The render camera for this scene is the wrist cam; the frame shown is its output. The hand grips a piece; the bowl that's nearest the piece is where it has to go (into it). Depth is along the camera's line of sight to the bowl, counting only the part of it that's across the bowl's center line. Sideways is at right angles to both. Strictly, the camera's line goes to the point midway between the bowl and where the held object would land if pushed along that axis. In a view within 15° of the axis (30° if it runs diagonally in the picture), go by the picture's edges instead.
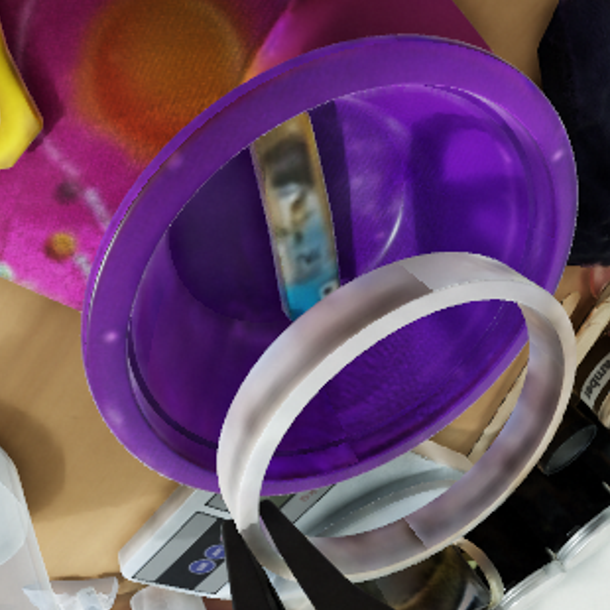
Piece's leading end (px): x=400, y=423
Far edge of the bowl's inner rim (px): x=440, y=418
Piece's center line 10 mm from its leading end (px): x=422, y=447
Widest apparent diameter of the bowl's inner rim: 479 px
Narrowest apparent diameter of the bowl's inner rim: 331 px
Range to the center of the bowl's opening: 16.3 cm
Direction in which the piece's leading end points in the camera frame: [-0.45, -0.37, 0.81]
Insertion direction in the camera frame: [-0.44, -0.49, 0.75]
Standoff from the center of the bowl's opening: 30 mm
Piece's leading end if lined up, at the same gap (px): x=430, y=394
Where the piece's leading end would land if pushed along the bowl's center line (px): x=347, y=348
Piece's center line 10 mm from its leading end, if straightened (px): x=421, y=451
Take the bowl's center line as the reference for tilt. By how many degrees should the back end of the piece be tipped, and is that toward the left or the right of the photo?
4°, toward the left.
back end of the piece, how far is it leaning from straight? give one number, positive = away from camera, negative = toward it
-7°
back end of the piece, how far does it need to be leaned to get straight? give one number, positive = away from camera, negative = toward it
+7°
